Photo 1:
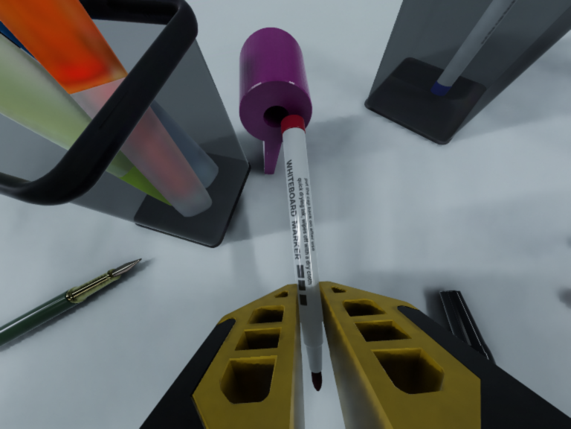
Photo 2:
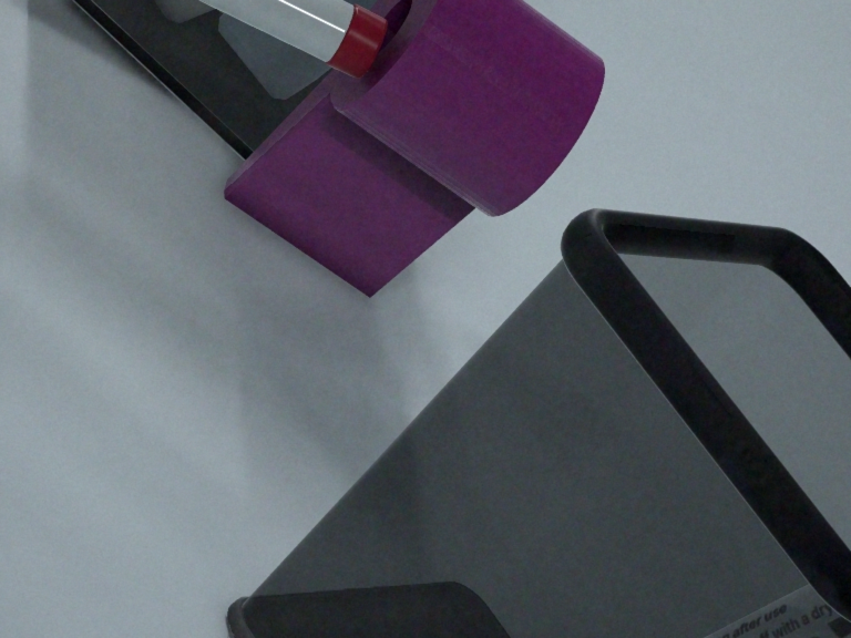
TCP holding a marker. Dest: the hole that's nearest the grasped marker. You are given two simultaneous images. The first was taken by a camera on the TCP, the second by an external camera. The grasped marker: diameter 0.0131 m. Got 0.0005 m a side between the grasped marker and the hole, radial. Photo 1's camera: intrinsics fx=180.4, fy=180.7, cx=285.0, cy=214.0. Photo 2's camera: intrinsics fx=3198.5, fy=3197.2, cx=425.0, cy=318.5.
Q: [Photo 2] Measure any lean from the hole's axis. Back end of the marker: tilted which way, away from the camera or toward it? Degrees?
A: Away from the camera, 5°

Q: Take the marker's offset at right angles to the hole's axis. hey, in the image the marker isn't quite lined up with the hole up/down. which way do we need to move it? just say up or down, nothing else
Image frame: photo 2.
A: up

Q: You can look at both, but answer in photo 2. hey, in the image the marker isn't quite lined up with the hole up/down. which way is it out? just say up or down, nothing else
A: down

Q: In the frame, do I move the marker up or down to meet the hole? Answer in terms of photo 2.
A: up

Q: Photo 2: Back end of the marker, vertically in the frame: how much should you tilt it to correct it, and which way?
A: 10°, up

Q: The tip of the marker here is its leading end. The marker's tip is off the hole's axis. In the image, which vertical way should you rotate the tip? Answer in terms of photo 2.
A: Down

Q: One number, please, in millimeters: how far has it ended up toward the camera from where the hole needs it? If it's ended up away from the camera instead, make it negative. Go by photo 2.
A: +7 mm

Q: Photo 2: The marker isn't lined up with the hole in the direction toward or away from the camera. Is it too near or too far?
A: Too near

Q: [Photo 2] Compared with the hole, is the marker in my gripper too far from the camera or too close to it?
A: It's too close to the camera.
